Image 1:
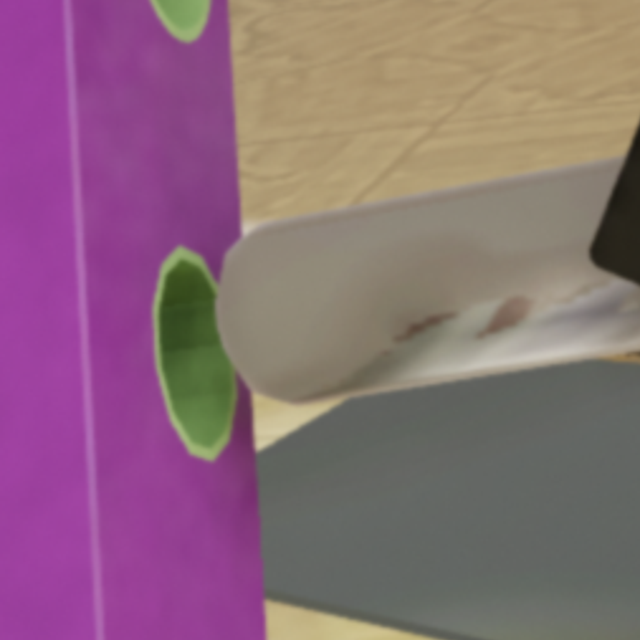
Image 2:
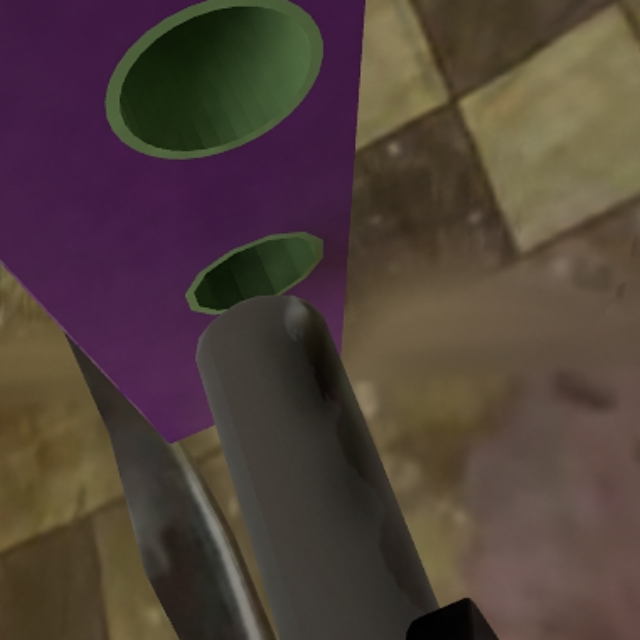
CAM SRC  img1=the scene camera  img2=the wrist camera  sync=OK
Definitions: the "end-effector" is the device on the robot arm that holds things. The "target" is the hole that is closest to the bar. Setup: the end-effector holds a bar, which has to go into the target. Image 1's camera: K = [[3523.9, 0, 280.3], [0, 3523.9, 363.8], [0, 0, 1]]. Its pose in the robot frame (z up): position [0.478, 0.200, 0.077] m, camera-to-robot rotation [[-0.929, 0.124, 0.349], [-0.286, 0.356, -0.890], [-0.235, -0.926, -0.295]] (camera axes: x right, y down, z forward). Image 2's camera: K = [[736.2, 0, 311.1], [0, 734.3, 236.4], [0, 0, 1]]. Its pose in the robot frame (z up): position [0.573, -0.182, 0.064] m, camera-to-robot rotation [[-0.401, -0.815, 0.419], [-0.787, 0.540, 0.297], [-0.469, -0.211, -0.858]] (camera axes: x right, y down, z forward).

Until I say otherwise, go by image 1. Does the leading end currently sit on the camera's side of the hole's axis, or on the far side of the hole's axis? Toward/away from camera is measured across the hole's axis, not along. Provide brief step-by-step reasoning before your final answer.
Image 1: leading end at (229, 321), hole at (196, 353)
Image 2: leading end at (249, 306), hole at (256, 275)
Let g be the gap along the axis, d the offset away from image 1's camera, and s the offset downward in image 1
s ≈ -2.9 mm
In image 1 it looks 4.0 mm out along the axis: 0.93 g + 0.37 d = 4.0
In image 2 it looks -2.9 mm across the axis (right is positive): 0.99 d + 0.12 s = -2.9
Solving: g = 5.3 mm, d = -2.6 mm
Answer: camera's side
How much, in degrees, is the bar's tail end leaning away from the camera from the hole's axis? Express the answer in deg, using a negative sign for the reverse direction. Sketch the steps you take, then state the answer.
Leading end at (229, 321)
30 mm back along its center line: (488, 279)
If it were straight, that would be at (495, 284)
The difference has a component of 5.3 px towards the camera
At about 2.79 px/mm, that's 5.3 / 2.79 = 1.9 mm
Its tail end leans asin(1.9 / 30) = 4° that way, so its leading end points away from the camera
Answer: -4
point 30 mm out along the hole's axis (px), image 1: (458, 318)
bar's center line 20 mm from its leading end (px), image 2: (293, 433)
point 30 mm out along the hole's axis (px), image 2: (336, 455)
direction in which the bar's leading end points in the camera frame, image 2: [-0.34, -0.83, 0.43]
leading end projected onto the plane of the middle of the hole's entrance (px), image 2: (236, 277)
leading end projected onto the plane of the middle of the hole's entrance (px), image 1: (183, 328)
